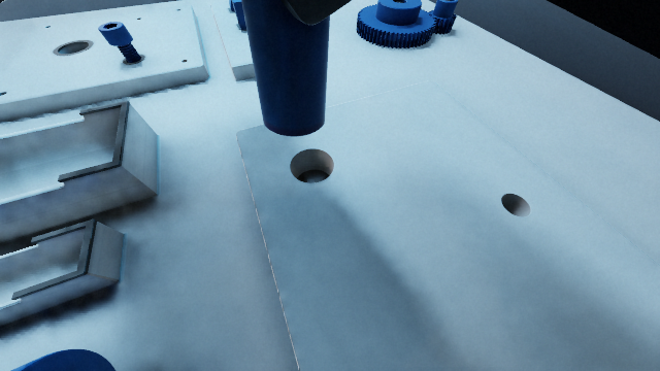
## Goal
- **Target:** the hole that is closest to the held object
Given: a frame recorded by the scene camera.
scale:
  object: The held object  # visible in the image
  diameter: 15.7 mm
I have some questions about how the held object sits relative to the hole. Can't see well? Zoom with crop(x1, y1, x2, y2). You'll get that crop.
crop(150, 0, 480, 330)
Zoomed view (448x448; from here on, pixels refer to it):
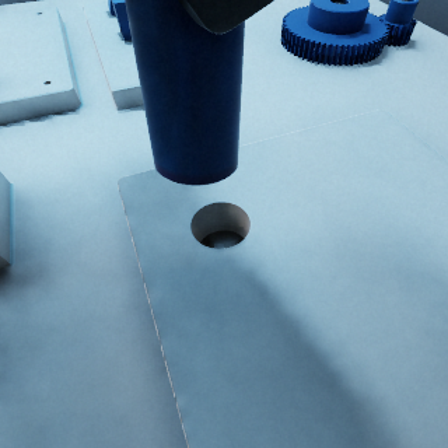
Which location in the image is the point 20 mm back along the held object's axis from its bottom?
[189, 36]
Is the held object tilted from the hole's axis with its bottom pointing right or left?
left
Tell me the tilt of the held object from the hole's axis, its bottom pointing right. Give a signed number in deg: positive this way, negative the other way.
-4.5
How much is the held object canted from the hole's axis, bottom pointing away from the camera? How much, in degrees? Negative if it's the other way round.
-9.2
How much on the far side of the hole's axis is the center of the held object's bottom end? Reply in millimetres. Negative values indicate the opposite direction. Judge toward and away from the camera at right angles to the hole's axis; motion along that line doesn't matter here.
-7.0
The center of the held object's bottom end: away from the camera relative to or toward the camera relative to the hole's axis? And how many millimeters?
toward, 7.0 mm
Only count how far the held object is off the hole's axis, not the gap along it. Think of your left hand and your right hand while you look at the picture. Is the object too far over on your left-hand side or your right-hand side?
It's too far over on the left-hand side.
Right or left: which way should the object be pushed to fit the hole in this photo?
It should be pushed to the right.
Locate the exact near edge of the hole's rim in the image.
[224, 248]
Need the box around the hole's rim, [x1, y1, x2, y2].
[191, 202, 250, 248]
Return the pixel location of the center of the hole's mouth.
[220, 223]
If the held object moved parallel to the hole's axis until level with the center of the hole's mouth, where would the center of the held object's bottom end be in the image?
[209, 245]
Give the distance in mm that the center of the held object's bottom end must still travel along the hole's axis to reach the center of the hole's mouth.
27.4 mm
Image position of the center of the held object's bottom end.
[197, 163]
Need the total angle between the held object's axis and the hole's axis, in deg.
10.2°
